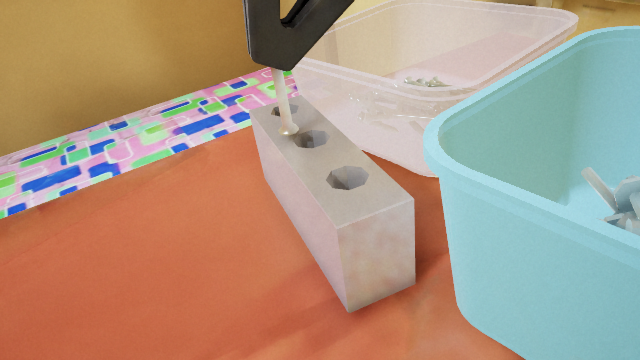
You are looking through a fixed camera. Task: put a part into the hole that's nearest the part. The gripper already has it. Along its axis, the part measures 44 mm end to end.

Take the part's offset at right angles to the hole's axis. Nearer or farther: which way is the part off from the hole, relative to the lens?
Farther

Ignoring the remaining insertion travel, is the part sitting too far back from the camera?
Yes.

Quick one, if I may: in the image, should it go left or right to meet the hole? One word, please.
right

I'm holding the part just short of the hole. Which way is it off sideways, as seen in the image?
Left.
